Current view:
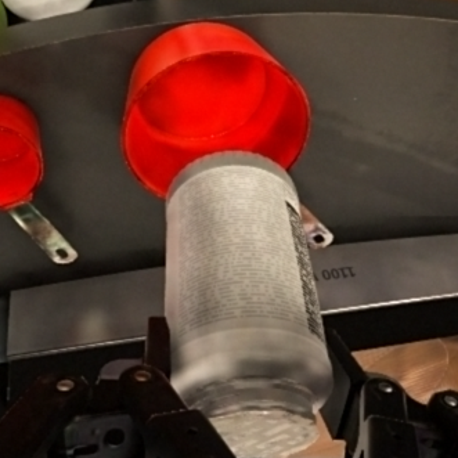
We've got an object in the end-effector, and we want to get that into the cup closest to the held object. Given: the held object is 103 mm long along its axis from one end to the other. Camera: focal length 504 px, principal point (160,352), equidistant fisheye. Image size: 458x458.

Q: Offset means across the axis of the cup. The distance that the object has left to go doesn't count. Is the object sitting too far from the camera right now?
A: No
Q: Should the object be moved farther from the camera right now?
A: Yes
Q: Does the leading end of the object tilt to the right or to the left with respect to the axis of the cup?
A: right
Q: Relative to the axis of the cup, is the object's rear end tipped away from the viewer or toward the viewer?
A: toward
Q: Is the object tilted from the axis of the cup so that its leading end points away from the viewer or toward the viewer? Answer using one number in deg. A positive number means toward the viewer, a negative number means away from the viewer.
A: -4.0
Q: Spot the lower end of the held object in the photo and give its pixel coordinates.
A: (231,198)
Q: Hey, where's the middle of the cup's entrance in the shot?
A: (218,137)
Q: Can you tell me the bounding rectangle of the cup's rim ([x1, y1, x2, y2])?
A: [125, 55, 306, 203]
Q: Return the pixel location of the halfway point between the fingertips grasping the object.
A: (238,343)
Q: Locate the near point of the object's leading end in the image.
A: (216,150)
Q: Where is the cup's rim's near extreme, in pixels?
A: (192,60)
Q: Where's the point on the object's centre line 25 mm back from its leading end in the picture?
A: (235,242)
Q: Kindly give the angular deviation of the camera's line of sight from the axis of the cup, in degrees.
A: 38.3
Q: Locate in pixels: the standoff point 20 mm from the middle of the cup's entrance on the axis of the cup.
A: (227,162)
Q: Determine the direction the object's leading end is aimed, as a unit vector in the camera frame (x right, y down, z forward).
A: [0.02, -0.86, 0.51]
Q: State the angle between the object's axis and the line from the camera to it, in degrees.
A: 41.9
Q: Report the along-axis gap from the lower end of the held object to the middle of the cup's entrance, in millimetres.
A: 48.2
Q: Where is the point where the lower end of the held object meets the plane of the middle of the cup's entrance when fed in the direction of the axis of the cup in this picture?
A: (209,130)
